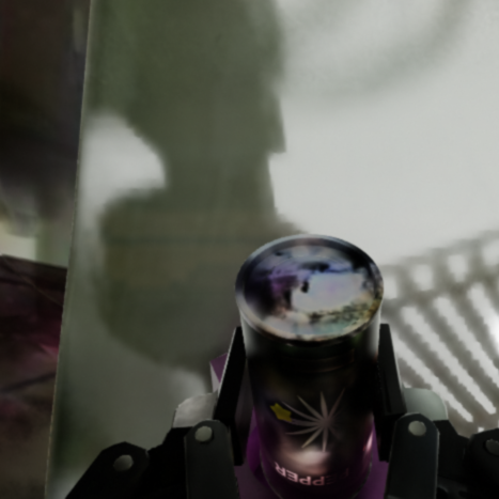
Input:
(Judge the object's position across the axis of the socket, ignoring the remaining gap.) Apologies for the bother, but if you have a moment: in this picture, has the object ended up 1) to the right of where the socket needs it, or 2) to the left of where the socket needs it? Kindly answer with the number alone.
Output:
1
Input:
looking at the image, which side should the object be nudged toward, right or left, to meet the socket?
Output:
left
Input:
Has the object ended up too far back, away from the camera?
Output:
No
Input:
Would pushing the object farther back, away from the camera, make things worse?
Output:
No
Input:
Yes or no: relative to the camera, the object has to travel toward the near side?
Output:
No
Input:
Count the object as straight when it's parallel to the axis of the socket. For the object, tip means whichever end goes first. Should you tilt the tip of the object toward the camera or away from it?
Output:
toward
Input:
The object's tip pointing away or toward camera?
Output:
away
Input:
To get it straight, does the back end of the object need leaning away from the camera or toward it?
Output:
Away from the camera
